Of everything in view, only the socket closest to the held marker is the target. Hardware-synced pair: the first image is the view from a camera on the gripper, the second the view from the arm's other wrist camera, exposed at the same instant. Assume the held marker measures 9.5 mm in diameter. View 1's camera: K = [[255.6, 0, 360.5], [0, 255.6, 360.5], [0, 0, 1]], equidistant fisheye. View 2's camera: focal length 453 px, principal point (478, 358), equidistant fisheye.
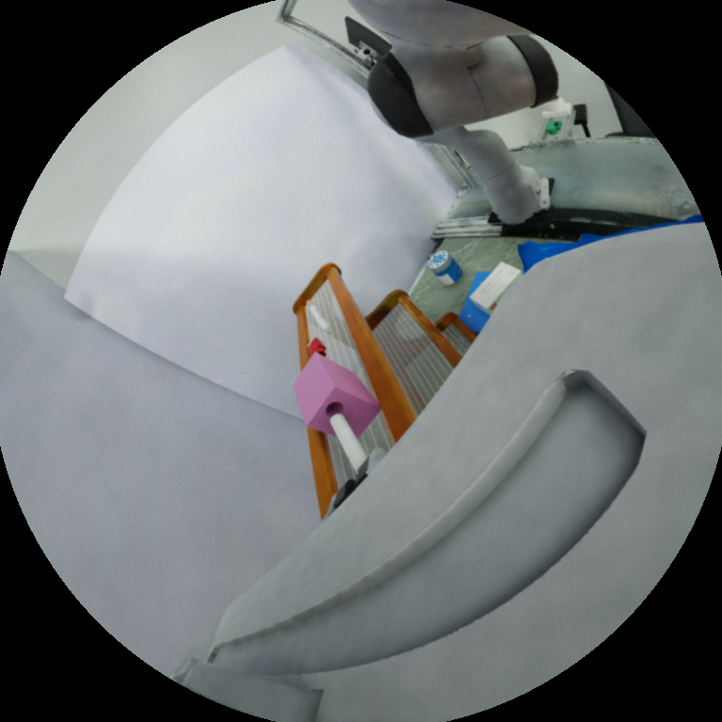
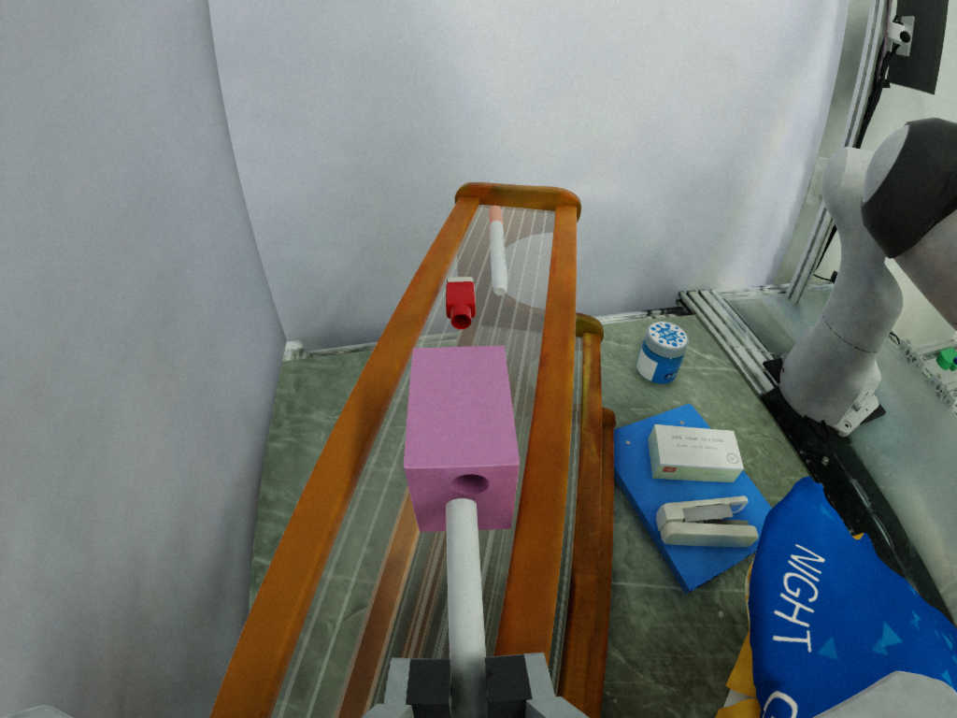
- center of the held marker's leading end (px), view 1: (337, 419)
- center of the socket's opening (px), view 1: (334, 409)
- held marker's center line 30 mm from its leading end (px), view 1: (354, 451)
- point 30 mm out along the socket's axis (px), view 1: (350, 439)
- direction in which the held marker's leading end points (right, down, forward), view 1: [-0.39, -0.42, 0.82]
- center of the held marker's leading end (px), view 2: (461, 505)
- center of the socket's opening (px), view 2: (469, 484)
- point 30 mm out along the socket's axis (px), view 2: (473, 572)
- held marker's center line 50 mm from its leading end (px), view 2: (468, 664)
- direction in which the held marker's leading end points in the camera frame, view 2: [-0.05, -0.68, 0.73]
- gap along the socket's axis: 6.8 mm
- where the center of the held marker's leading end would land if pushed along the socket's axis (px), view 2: (460, 487)
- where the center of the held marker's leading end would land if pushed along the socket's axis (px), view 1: (334, 413)
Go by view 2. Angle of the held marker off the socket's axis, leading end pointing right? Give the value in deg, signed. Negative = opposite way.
0
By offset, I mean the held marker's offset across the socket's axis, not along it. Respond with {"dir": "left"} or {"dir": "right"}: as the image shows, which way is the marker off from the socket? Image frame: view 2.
{"dir": "left"}
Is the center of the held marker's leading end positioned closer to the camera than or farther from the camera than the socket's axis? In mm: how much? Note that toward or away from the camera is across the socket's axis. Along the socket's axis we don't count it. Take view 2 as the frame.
farther, 1.5 mm
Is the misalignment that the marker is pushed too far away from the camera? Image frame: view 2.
Yes
